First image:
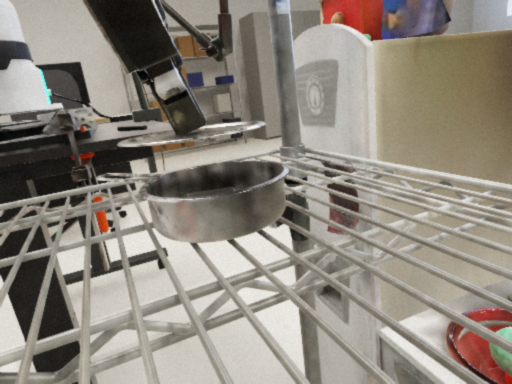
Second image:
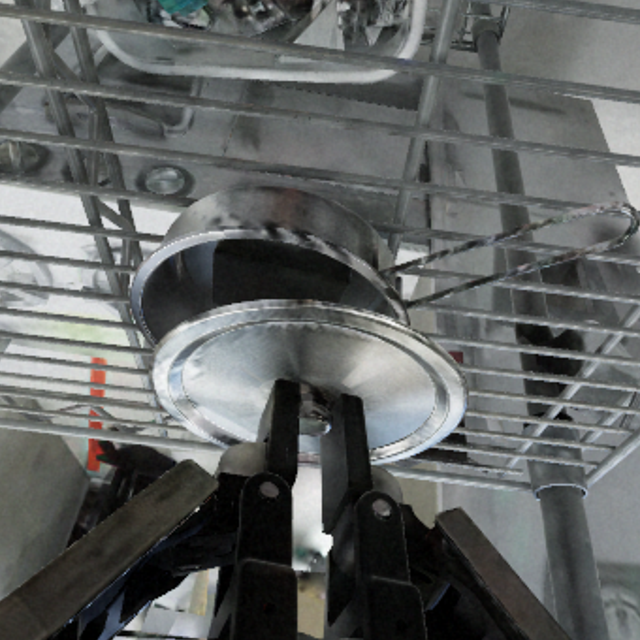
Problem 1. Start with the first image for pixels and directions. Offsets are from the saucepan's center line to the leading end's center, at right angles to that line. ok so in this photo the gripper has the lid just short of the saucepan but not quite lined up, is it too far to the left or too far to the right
too far to the left
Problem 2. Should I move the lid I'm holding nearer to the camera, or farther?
I should move it nearer.
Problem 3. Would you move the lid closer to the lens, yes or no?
Yes
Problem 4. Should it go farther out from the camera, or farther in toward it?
Farther in toward the camera, 15.0 mm.
